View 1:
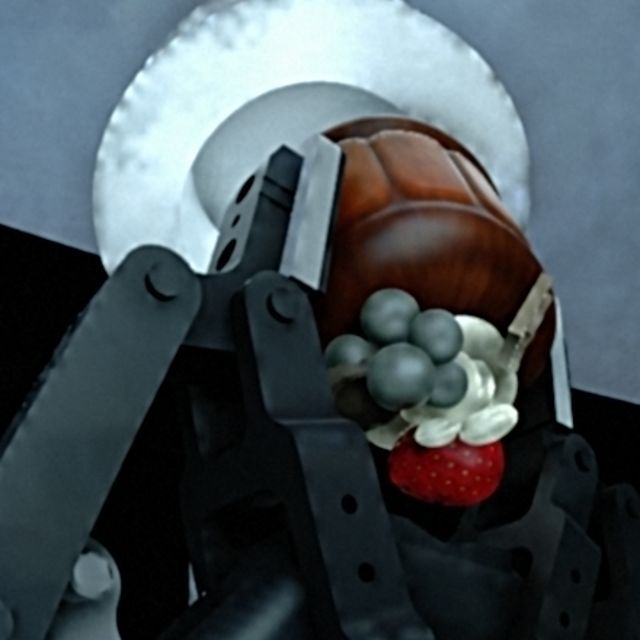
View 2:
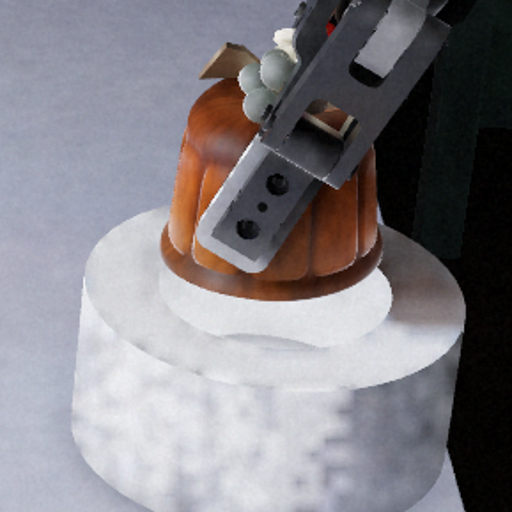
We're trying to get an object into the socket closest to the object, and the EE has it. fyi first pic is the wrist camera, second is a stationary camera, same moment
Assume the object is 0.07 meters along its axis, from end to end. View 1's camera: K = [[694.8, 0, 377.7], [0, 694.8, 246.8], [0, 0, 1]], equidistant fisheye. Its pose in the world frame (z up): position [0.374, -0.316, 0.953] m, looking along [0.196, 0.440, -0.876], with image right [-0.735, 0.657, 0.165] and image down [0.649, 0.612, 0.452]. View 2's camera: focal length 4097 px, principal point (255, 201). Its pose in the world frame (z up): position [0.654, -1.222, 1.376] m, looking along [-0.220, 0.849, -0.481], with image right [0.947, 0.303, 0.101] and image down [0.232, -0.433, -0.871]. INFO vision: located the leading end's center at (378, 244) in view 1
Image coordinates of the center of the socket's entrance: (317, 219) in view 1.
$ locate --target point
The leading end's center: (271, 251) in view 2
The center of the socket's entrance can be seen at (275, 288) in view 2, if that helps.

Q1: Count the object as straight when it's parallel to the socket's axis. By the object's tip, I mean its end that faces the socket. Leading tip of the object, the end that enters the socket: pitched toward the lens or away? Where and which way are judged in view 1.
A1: Away
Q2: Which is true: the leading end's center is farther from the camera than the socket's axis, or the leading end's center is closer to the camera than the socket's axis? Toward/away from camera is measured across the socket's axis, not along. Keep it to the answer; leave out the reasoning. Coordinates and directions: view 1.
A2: Farther
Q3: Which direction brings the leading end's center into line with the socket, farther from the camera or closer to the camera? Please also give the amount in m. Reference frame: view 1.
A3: 0.0096 m closer
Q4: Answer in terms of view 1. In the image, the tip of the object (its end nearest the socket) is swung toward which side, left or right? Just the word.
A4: left
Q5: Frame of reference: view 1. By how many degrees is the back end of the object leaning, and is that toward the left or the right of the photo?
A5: 4°, toward the right.
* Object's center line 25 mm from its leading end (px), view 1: (404, 293)
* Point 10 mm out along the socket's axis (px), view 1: (321, 237)
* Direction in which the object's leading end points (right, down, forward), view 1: [-0.22, -0.41, 0.89]
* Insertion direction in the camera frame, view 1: [-0.17, -0.45, 0.88]
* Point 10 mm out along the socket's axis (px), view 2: (279, 257)
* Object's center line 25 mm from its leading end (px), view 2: (274, 173)
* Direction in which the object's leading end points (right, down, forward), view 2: [-0.04, 0.89, 0.46]
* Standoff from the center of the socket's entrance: 0.0029 m
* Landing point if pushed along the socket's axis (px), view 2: (270, 260)
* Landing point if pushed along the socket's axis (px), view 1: (376, 239)
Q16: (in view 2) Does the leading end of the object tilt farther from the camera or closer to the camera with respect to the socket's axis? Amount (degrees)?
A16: 1° closer
